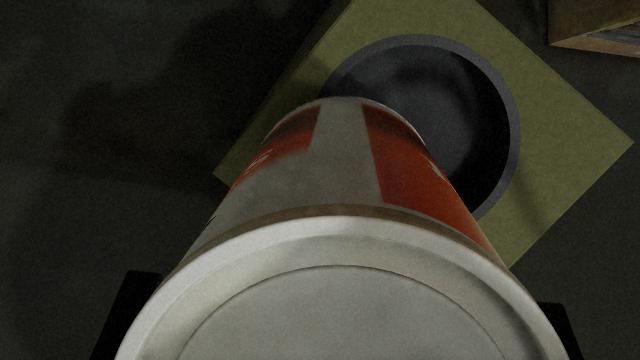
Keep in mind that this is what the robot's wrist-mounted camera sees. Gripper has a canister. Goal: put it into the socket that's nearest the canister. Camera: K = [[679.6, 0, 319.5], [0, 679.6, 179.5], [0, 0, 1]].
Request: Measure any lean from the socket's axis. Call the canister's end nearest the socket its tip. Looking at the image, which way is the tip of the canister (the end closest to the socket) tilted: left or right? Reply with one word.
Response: left
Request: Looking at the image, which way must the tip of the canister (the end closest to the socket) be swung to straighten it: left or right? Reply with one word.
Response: right
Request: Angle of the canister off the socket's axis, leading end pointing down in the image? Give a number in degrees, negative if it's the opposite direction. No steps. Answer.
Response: 1
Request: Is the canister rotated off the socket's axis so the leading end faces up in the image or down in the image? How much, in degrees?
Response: Down, 1 deg
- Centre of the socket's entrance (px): (413, 141)
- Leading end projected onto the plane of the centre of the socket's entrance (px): (342, 185)
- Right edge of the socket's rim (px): (510, 143)
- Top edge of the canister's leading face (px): (343, 95)
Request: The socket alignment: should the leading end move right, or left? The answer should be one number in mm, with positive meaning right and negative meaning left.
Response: 28.6
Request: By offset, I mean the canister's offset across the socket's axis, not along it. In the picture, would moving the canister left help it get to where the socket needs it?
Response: No
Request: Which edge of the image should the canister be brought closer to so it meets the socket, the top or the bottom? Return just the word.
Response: top
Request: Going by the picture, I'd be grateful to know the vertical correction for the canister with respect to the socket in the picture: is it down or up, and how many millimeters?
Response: Up, 19.0 mm
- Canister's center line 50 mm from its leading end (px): (342, 220)
